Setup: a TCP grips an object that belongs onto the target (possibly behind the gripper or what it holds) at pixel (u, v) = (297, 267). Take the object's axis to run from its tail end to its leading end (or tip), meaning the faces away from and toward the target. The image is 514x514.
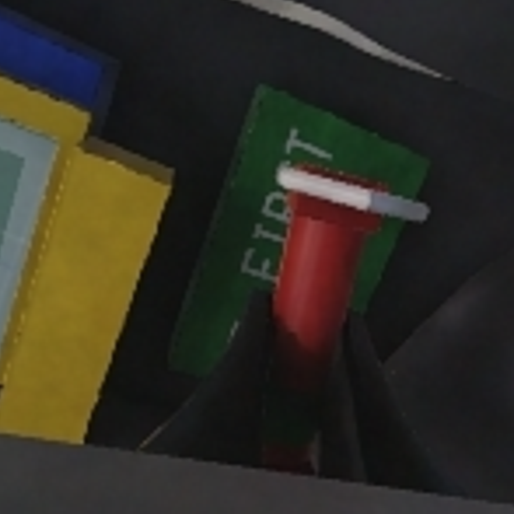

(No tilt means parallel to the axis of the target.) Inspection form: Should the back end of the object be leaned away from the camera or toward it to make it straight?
The back end should be leaned 8.7° away from the camera.
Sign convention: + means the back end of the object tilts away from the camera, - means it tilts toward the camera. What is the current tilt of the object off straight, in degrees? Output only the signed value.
-8.7
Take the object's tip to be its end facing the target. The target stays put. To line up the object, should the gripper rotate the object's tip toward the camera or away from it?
Rotate the tip 8.7° toward the camera.
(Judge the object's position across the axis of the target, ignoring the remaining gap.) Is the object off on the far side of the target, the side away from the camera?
Yes
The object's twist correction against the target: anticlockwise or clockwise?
The twist correction is clockwise.
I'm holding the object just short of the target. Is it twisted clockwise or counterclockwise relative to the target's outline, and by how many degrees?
Counterclockwise, 7.8 degrees.
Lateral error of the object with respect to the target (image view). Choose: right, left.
Left
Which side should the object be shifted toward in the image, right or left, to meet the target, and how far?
Right, 7.2 mm
